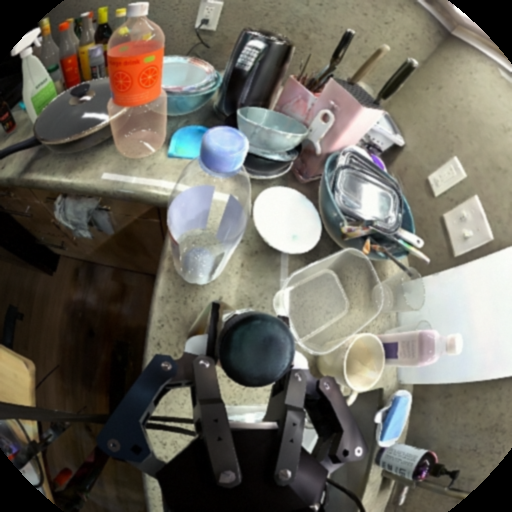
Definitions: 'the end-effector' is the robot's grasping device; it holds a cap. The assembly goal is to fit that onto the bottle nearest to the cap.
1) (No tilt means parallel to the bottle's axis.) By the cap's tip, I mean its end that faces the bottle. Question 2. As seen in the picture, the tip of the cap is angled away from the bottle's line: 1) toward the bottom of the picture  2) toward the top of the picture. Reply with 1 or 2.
2
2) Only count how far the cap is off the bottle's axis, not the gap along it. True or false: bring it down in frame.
False
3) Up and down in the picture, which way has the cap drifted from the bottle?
Down
